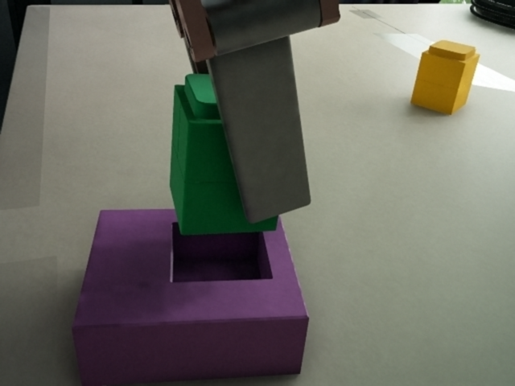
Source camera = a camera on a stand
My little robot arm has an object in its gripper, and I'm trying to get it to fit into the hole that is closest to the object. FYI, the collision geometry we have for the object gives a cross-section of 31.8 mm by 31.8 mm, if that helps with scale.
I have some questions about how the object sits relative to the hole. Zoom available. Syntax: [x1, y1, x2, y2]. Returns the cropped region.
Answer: [90, 100, 300, 310]
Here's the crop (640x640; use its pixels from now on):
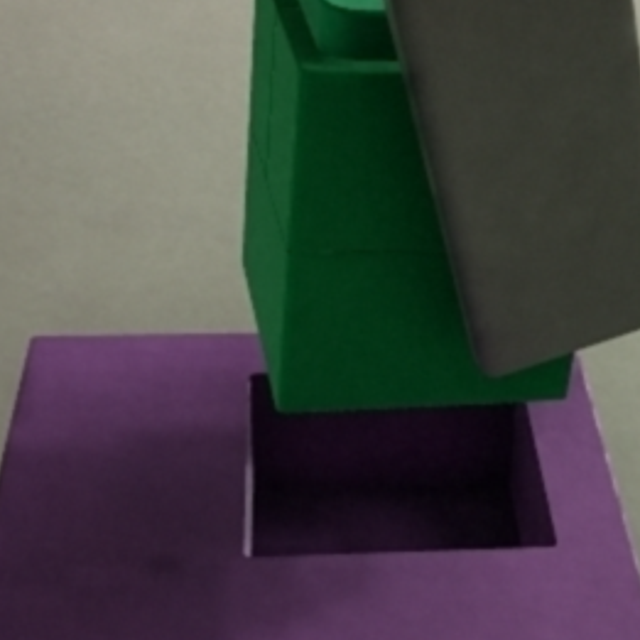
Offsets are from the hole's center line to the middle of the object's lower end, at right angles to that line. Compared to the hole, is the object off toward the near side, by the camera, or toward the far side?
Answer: Toward the far side, 6.4 mm.
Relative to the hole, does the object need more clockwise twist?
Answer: Yes.
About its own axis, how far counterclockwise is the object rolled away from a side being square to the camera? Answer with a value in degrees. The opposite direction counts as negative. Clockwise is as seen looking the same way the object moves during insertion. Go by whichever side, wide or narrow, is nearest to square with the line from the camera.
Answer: 15
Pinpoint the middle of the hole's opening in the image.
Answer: (393, 454)
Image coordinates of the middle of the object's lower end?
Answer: (397, 327)
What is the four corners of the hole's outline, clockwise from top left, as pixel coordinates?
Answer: (249, 373), (518, 368), (558, 546), (243, 557)
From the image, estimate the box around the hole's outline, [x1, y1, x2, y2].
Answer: [243, 368, 558, 557]
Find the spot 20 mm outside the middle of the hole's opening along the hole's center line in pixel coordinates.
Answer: (398, 309)
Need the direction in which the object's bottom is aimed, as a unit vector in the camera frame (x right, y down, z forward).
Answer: [-0.13, 0.86, 0.50]
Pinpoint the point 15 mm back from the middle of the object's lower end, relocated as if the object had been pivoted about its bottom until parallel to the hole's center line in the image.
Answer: (400, 213)
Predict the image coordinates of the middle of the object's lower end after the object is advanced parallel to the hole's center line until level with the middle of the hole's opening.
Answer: (394, 421)
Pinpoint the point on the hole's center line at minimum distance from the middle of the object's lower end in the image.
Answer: (396, 359)
